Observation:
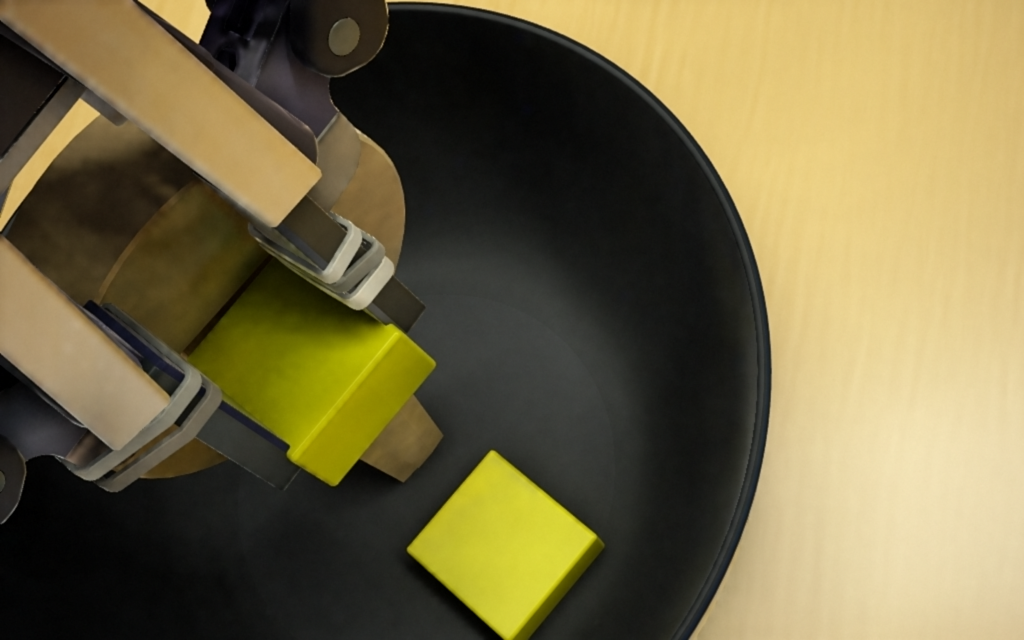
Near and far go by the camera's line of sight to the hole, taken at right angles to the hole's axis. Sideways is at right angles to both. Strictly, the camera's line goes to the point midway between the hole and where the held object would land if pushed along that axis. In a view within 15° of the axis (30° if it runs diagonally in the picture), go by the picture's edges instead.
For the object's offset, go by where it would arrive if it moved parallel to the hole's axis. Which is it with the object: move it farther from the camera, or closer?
Move it farther from the camera, 1.5 mm.
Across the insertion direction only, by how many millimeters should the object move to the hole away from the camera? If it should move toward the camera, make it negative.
+1.5 mm
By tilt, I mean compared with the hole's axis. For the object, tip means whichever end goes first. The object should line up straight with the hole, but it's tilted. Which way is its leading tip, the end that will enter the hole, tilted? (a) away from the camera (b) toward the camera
a
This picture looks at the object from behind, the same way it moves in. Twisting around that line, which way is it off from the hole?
Counterclockwise.
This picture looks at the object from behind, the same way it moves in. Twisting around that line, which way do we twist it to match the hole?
Clockwise.
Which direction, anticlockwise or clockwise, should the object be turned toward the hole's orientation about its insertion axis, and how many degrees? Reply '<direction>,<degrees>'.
clockwise,2
